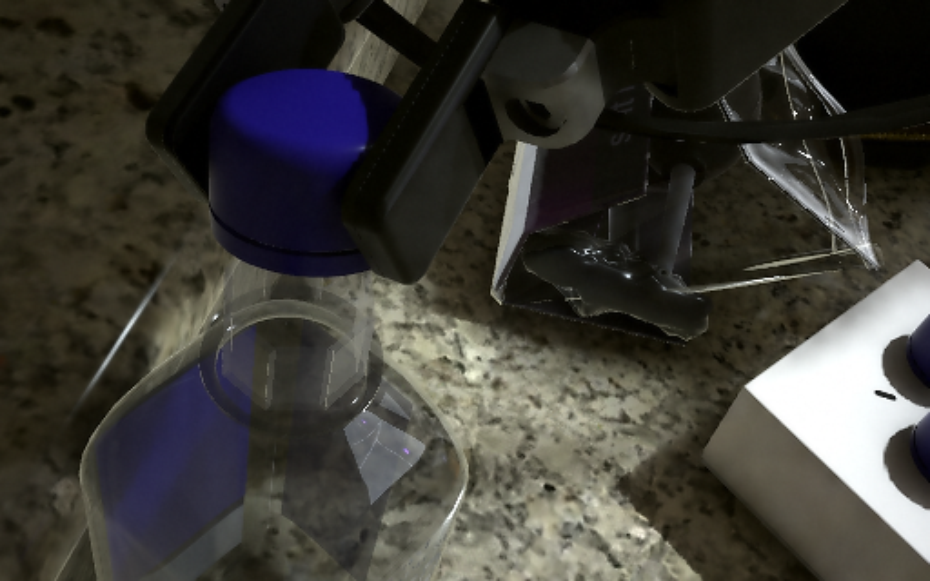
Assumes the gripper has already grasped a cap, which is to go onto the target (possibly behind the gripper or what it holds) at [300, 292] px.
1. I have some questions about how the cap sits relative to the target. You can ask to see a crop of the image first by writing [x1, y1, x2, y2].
[90, 80, 450, 440]
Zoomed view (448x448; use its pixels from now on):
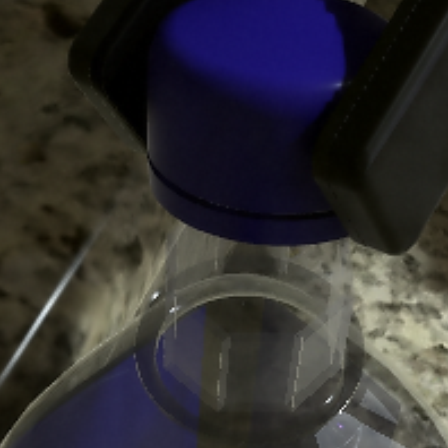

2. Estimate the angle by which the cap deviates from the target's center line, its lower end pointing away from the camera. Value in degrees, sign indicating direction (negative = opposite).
-18

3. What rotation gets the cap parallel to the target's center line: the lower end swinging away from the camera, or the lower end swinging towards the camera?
Away

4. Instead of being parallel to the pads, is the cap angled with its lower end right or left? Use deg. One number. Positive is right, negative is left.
0

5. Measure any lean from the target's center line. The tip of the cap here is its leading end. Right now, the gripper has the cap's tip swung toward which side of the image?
Right

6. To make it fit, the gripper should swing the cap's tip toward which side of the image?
Left

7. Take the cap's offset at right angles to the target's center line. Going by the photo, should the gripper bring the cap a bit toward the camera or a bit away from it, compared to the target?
A bit toward the camera, 2.8 mm.

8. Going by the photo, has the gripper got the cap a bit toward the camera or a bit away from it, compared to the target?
A bit away from the camera, 2.8 mm.

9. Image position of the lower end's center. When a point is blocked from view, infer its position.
[276, 178]

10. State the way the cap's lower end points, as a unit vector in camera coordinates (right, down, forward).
[-0.11, 0.83, 0.54]

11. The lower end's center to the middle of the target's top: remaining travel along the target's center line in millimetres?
14.0 mm

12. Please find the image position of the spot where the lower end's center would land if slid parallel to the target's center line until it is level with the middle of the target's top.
[268, 249]

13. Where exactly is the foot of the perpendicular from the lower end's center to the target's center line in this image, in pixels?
[268, 194]

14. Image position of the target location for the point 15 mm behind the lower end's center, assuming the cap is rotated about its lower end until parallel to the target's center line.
[286, 91]

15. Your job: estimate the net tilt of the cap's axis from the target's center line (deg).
18
